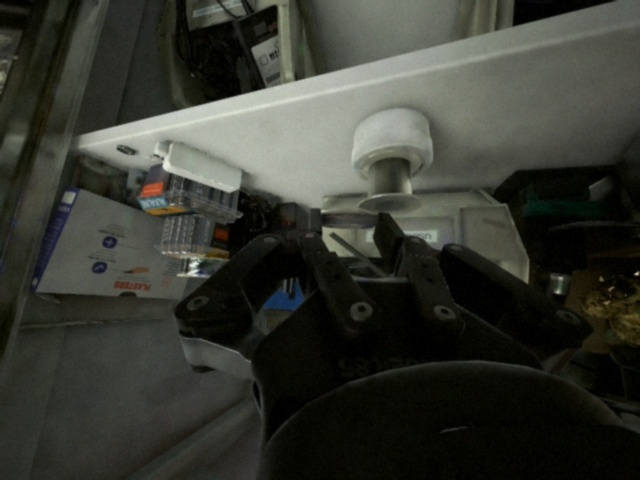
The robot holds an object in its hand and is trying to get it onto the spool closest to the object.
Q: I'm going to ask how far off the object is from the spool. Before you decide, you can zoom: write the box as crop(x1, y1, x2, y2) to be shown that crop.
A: crop(180, 60, 410, 290)
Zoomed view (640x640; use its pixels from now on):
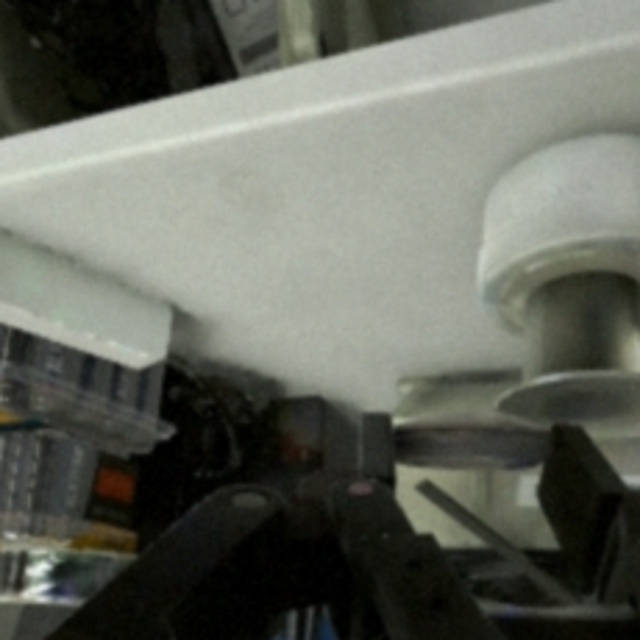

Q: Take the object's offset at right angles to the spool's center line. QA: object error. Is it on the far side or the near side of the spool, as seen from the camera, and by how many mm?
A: Near side, 8.4 mm

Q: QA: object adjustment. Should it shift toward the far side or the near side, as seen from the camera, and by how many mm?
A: Far side, 8.4 mm

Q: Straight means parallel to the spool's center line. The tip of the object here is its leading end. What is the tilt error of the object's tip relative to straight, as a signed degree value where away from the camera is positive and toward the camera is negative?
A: -9°

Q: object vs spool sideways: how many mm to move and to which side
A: 28.4 mm, right
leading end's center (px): (468, 419)
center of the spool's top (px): (582, 408)
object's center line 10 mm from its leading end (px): (467, 459)
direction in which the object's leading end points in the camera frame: [0.03, -1.00, 0.04]
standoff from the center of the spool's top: 5.6 mm
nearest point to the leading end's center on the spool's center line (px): (582, 429)
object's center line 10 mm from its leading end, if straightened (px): (466, 458)
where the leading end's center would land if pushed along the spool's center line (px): (469, 398)
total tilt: 9°
